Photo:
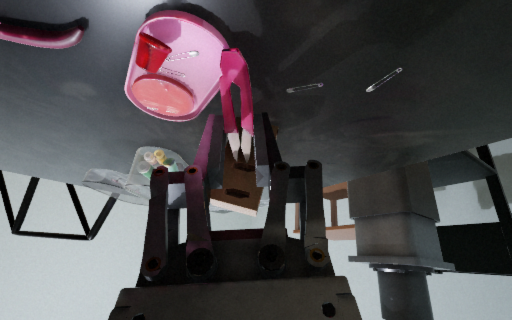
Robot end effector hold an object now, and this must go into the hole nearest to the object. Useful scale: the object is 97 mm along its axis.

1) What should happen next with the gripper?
Tilt the object's tail end 27.0° towards the camera, pivoting on its leading end. Shift the object 2 mm right. Then guide it straight in.
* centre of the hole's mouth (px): [245, 167]
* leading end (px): [242, 163]
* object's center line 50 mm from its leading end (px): [237, 113]
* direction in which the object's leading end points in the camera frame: [0.03, 0.77, 0.64]
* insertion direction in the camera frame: [-0.01, 0.40, 0.92]
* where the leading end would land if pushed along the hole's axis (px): [242, 165]
